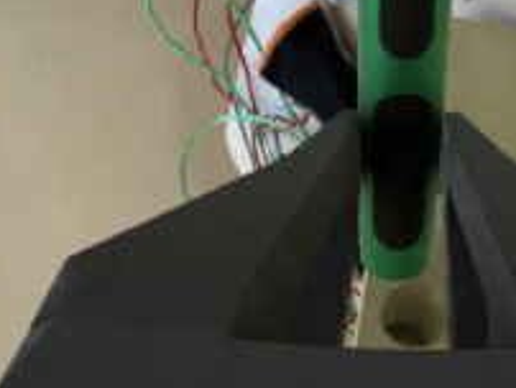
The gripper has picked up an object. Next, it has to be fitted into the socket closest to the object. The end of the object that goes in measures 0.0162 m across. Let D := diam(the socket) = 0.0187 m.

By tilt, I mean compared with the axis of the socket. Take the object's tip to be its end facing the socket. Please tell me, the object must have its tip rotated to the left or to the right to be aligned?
To the left.
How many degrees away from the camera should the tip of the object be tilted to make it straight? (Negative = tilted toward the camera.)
13°
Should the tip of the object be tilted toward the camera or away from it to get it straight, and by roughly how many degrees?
Away from the camera, 13°
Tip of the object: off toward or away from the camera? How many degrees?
Toward, 13°
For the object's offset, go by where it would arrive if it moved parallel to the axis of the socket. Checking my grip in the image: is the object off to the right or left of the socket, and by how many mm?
Left, 9.0 mm
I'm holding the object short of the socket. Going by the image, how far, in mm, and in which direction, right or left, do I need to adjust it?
9.0 mm, right
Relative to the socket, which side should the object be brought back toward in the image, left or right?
Right
